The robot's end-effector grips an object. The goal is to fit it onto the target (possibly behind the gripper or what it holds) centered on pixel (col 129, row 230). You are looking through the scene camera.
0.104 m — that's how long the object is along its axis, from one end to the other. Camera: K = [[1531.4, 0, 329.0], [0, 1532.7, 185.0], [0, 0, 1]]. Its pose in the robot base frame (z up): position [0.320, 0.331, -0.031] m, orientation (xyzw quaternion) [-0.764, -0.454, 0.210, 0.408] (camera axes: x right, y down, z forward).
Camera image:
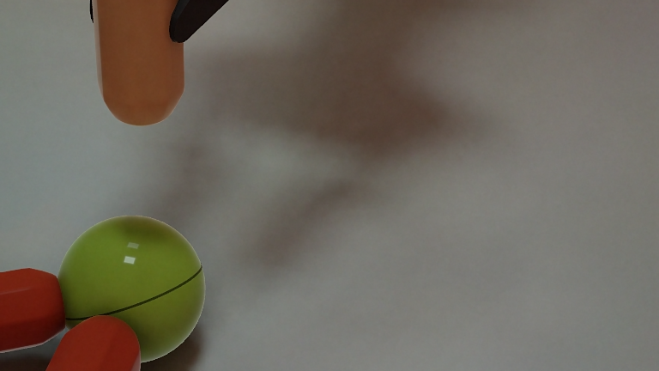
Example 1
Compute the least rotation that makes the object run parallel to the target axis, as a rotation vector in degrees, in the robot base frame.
[-1, 1, 0]
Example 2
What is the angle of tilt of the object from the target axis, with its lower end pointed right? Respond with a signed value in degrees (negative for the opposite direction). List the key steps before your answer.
Lower end at (147, 211)
50 mm back along its center line: (138, 15)
If it were straight, that would be at (142, 17)
The difference has a component of 4.5 px left
At about 4.86 px/mm, that's 4.5 / 4.86 = 0.9 mm
Its tail end leans asin(0.9 / 50) = 1° that way, so its lower end points right
Answer: 1
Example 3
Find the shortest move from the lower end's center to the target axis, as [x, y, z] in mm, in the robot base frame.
[-1.4, -3.9, 0.0]
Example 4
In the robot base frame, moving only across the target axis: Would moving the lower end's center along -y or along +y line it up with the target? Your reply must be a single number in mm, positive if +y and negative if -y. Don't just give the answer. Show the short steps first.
Move right ≈ -4.1 mm, along [0.39, 0.92, 0.00]
Move to the far side ≈ -0.2 mm, along [-0.92, 0.39, 0.00]
y: -4.1 × 0.92 + -0.2 × 0.39 = -3.8 mm
Answer: -3.8
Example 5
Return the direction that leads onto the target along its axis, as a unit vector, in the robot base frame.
[0.00, 0.00, -1.00]
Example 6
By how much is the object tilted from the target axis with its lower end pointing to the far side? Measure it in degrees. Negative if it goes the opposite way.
-1
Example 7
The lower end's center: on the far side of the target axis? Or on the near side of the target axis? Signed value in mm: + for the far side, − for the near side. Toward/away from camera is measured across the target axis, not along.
0.2
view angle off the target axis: 53°
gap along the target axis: 5.1 mm
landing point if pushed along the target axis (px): (147, 229)
